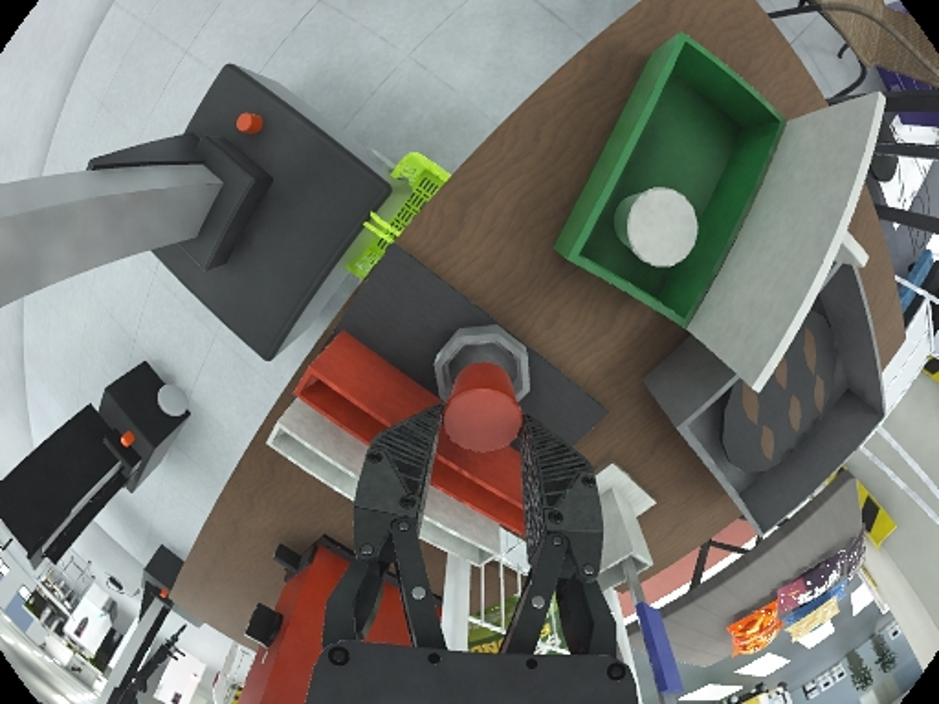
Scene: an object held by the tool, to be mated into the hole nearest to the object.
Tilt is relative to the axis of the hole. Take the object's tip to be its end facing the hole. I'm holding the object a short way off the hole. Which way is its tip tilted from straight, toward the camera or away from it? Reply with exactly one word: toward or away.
toward
